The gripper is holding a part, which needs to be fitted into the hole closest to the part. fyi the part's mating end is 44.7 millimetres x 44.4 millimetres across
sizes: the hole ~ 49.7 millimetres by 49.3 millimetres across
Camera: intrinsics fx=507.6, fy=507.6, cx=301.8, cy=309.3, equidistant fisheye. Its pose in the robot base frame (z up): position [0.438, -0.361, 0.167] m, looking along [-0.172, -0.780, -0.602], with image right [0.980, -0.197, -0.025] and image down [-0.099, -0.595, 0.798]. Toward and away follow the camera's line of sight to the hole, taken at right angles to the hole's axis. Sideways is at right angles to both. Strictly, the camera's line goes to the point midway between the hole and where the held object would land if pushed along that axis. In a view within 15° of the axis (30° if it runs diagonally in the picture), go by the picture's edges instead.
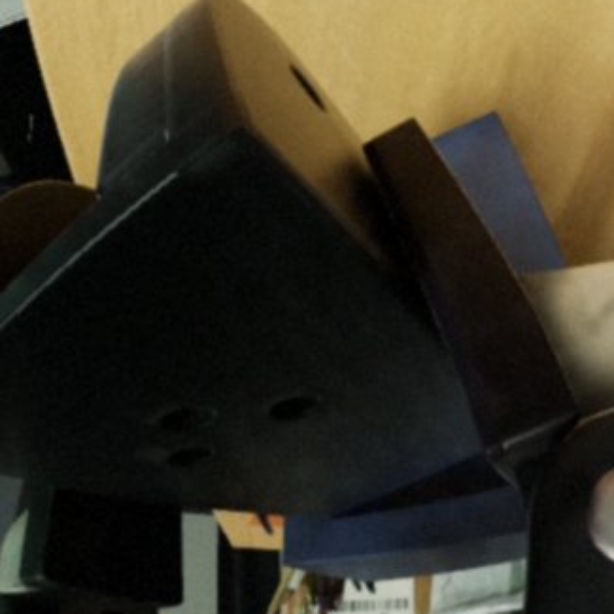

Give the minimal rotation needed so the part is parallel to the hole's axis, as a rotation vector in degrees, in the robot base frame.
[-9, -4, 2]

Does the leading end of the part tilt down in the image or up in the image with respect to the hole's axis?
up

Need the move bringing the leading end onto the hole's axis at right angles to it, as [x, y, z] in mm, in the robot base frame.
[-3.8, -1.6, -4.6]

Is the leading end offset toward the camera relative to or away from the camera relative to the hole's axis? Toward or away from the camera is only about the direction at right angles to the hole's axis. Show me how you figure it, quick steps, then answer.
Leading end at (384, 381), hole at (412, 410)
Gap along the axis ≈ 25.1 mm
Pushed straight in, it lands at (429, 423)
Its miss has a component of 21.0 px toward the camera
Scale that way ≈ 3.41 px/mm
Offset = 21.0 / 3.41 = 6.2 mm
=> toward

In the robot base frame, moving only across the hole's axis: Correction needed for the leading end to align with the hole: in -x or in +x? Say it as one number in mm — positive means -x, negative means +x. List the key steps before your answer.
Move down in the image ≈ 0.5 mm, along [-0.74, -0.31, 0.60]
Move away from the camera ≈ 6.2 mm, along [-0.55, -0.23, -0.80]
x: 0.5 × -0.74 + 6.2 × -0.55 = -3.8 mm
=> 3.8

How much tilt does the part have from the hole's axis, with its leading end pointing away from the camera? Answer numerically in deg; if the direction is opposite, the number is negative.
9

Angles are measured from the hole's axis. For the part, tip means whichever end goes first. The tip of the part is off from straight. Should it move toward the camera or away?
toward

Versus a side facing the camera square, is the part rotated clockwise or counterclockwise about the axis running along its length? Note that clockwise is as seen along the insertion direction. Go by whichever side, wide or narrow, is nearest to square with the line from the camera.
clockwise

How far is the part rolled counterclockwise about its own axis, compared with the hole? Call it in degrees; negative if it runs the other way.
11

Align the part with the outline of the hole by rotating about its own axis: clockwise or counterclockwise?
clockwise

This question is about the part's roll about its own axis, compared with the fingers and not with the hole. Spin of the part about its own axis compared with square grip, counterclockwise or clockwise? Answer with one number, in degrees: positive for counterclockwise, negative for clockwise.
3

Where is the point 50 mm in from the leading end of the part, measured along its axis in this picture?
(228, 276)

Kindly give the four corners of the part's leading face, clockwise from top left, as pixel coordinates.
(275, 342), (439, 248), (527, 430), (322, 519)

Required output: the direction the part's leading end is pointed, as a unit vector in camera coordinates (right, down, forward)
[0.53, 0.38, 0.76]

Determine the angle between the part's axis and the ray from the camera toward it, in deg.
28°

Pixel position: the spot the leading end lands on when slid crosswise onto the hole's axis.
(366, 367)
